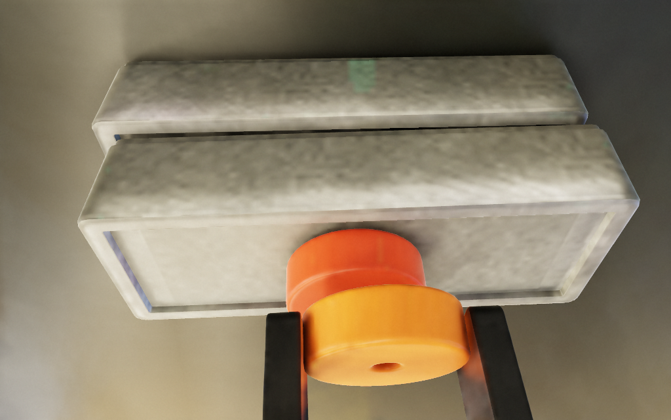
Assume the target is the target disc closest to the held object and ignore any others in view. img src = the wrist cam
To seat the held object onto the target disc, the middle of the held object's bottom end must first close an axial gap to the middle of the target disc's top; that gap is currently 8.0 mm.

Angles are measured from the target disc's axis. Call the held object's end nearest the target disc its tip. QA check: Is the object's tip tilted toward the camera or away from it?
The tip is tilted 8° toward the camera.

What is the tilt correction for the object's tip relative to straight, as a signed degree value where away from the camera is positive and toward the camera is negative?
+8°

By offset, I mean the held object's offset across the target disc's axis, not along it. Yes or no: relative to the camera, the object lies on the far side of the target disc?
No

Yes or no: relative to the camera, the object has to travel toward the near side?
No

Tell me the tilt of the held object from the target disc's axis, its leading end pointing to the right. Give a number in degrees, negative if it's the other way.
0

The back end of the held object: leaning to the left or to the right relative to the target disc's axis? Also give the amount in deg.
0 degrees
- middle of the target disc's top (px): x=357, y=307
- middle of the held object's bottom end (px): x=381, y=313
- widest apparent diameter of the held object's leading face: 160 px
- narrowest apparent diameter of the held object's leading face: 54 px
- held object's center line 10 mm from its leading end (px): x=385, y=360
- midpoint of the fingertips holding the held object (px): x=381, y=325
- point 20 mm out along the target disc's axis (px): x=362, y=390
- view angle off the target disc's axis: 62 degrees
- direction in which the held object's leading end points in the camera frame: [-0.05, -0.86, 0.50]
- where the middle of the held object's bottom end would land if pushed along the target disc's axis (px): x=378, y=280
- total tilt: 8 degrees
